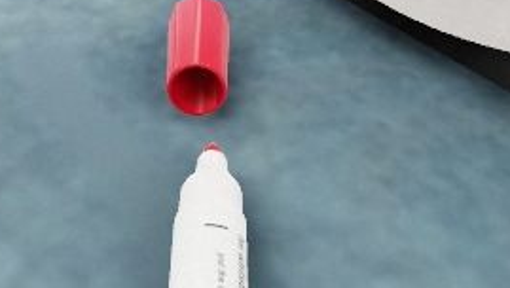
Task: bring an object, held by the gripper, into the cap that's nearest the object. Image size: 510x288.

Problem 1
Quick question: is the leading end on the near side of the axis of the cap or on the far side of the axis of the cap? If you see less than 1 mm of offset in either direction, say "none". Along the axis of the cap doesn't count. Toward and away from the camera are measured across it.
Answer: near side

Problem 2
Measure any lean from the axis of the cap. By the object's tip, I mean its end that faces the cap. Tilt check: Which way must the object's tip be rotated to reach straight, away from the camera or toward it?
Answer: The tip must be rotated 2° toward the camera.

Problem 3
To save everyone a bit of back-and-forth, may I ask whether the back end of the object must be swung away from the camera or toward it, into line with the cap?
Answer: Away

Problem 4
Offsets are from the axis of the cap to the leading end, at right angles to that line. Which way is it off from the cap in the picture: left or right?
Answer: Right

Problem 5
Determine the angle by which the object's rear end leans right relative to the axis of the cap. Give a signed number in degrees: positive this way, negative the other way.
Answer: -1

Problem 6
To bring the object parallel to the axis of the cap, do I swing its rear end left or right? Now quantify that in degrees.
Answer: right, 1 degree

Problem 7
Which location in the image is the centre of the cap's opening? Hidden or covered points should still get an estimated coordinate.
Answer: (196, 90)

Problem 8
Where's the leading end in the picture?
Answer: (212, 145)

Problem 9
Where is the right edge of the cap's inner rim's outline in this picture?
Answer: (223, 91)

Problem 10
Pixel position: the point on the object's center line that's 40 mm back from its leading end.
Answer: (208, 275)

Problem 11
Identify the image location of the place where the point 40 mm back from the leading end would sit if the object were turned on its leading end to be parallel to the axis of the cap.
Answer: (211, 280)

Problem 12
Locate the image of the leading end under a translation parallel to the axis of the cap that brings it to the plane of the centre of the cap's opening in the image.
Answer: (213, 78)
